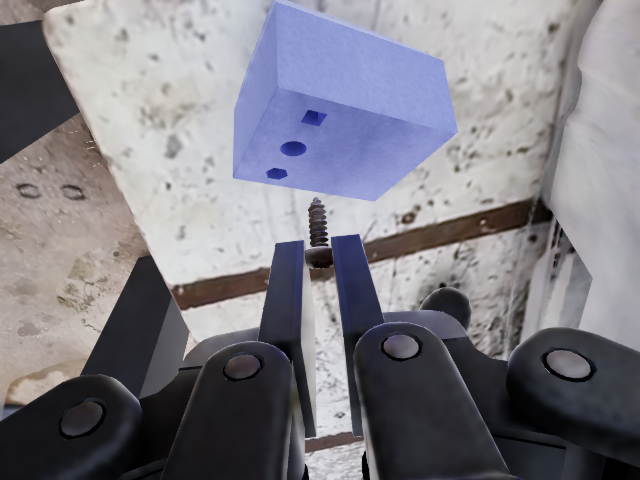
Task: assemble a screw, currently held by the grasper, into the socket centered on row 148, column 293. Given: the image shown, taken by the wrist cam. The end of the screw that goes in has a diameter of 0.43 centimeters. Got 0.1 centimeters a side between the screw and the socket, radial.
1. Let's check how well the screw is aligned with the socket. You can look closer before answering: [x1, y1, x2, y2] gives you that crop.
[170, 80, 390, 300]
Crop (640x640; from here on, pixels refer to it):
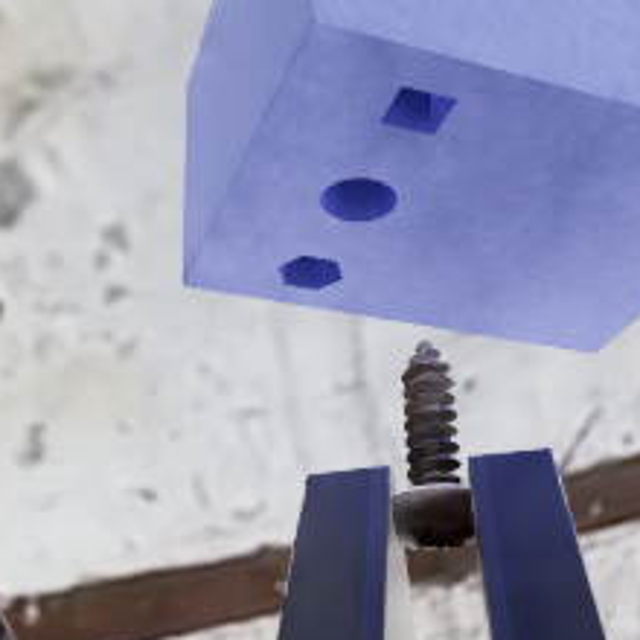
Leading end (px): (424, 343)
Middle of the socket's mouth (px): (358, 200)
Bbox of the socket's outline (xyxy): [320, 177, 397, 222]
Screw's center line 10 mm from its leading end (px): (431, 456)
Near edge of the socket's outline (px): (356, 177)
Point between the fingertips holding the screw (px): (443, 569)
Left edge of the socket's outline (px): (319, 202)
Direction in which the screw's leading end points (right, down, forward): [-0.06, -0.92, 0.38]
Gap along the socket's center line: 13 mm
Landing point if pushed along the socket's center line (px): (416, 209)
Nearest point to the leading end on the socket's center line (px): (364, 337)
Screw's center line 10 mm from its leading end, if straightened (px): (430, 457)
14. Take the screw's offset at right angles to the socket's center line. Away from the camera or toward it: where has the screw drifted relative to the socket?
Away from it
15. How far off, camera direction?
2 mm too far from the camera.
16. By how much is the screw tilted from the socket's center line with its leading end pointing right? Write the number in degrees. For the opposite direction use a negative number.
0
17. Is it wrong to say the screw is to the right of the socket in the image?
No
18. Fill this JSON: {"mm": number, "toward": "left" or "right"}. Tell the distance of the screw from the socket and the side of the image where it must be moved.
{"mm": 5, "toward": "left"}
